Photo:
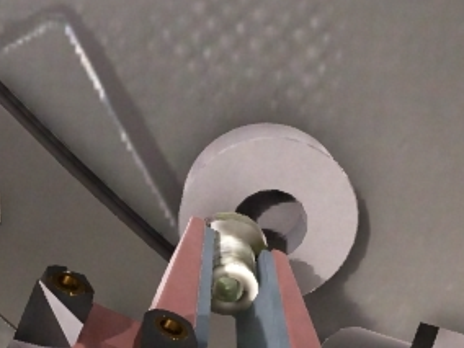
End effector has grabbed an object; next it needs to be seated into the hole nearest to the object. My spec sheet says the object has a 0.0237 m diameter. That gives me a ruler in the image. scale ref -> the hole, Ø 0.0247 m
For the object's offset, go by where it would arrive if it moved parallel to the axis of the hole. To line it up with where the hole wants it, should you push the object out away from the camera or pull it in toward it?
Pull in

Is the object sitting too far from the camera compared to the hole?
Yes

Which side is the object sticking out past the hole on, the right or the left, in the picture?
left

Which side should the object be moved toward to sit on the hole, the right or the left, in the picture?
right
